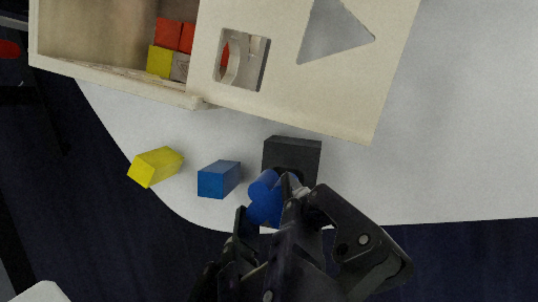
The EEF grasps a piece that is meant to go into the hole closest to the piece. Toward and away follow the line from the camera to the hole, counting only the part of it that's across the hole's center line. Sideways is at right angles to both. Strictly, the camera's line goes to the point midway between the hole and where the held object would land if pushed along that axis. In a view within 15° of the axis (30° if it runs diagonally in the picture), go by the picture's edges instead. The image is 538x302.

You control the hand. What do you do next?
Move the piece 4.0 mm right and 6.3 mm farther from the camera. Then guide it straight in.

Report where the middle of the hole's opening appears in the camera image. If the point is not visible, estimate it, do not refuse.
(285,185)

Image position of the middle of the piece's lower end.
(278,189)

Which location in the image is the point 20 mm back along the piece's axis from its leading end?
(273,197)

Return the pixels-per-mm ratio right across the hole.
1.0

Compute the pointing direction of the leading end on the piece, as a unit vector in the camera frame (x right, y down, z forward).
[0.22, -0.18, 0.96]

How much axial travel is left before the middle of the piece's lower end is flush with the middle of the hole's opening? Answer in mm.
Hard to tell from this far: about 30 to 58 mm. A closer look would help.

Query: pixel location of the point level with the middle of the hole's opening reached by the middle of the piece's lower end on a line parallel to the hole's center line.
(284,178)

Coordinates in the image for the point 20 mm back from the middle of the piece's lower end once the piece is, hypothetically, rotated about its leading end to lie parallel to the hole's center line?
(274,197)
